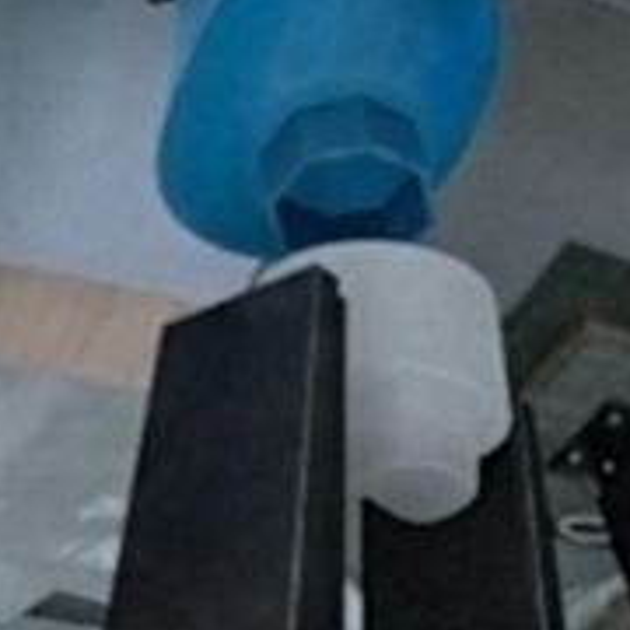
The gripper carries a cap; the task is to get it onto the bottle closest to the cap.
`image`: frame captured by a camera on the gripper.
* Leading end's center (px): (371, 307)
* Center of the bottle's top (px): (351, 213)
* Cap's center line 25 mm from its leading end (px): (373, 501)
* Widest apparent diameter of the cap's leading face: 242 px
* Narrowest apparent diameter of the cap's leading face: 120 px
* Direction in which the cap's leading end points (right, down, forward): [0.07, -0.76, 0.65]
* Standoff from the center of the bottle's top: 20.9 mm
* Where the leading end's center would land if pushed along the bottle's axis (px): (353, 202)
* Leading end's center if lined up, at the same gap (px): (369, 319)
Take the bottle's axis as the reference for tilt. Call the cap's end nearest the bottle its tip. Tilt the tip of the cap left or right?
Left
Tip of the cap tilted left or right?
Right
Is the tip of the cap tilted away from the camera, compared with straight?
No
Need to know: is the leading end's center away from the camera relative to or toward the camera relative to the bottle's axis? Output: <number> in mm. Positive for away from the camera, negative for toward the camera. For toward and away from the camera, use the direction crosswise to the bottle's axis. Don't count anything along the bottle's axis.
-2.1
